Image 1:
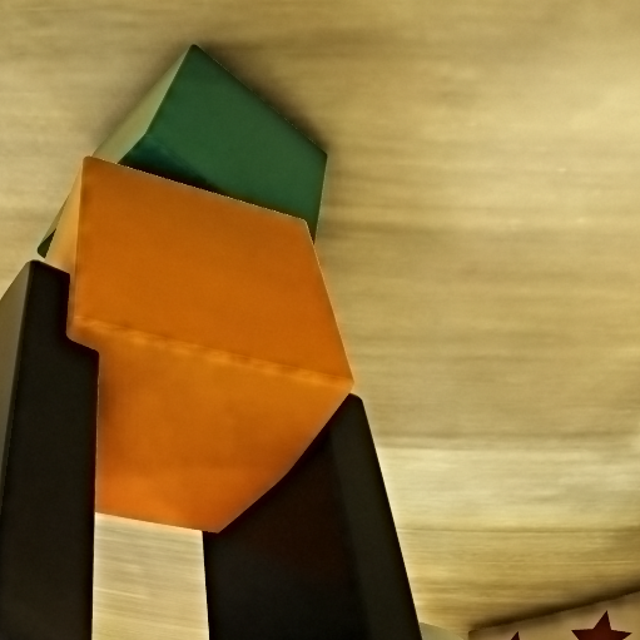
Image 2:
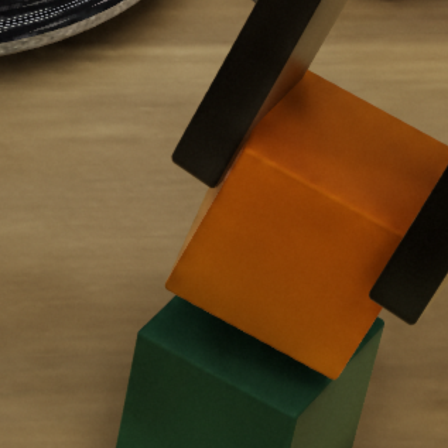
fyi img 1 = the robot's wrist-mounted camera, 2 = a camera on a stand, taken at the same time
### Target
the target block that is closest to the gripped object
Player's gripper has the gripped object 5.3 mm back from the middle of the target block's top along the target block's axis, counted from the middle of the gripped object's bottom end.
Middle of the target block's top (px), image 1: (167, 261)
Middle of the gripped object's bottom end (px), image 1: (157, 274)
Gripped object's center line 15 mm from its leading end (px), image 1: (163, 367)
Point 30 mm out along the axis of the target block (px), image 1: (93, 452)
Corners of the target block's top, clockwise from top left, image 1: (145, 132), (315, 267), (184, 364), (32, 253)
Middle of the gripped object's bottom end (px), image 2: (268, 285)
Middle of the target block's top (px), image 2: (263, 325)
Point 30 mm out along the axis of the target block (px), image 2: (301, 156)
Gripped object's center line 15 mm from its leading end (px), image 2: (317, 205)
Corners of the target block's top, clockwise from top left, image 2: (135, 331), (231, 238), (388, 319), (296, 417)
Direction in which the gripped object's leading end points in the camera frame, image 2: [-0.41, 0.72, 0.56]
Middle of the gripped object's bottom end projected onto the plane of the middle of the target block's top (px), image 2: (262, 314)
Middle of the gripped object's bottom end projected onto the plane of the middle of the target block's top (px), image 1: (168, 247)

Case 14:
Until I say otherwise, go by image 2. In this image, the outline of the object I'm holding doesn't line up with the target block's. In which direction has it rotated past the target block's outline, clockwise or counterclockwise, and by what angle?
Counterclockwise, 16°.

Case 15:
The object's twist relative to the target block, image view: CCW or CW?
CCW

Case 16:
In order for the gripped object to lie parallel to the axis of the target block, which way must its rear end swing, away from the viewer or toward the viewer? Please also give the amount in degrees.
6 degrees toward

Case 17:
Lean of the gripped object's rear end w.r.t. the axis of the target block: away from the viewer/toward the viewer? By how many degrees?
6 degrees away

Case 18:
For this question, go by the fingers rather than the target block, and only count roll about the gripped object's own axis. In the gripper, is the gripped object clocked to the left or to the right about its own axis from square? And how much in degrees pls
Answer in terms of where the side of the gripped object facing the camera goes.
11 degrees right

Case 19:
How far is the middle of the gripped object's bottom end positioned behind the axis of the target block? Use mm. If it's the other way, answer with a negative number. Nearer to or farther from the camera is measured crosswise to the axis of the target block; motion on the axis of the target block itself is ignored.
2.2

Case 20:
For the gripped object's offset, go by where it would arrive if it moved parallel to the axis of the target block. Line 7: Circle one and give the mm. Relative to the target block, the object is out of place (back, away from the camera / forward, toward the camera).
Back, away from the camera, 2.2 mm

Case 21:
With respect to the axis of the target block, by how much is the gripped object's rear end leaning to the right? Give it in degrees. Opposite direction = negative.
15

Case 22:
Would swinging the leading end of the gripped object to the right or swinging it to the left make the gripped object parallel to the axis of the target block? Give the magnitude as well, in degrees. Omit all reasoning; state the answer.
15 degrees right

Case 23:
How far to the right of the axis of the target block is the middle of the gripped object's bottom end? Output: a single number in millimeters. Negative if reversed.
-0.4

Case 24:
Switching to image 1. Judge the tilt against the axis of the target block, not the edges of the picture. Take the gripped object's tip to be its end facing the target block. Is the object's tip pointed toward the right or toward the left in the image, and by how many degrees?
Toward the left, 15°

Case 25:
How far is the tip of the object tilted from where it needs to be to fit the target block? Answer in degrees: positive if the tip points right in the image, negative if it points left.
-15°
